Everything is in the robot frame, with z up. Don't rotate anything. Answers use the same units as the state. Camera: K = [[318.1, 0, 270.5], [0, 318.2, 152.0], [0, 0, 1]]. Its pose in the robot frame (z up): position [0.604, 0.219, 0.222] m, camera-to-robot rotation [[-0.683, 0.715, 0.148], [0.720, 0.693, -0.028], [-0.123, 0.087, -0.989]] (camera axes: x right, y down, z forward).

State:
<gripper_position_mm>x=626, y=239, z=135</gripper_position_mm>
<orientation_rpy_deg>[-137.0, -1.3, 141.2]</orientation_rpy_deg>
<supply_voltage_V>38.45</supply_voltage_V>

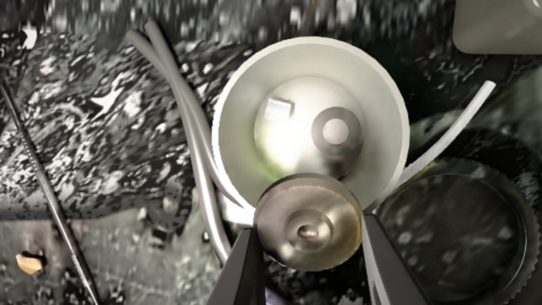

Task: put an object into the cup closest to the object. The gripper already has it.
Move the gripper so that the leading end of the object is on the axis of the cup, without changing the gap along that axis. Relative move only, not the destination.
x=-17, y=-16, z=0
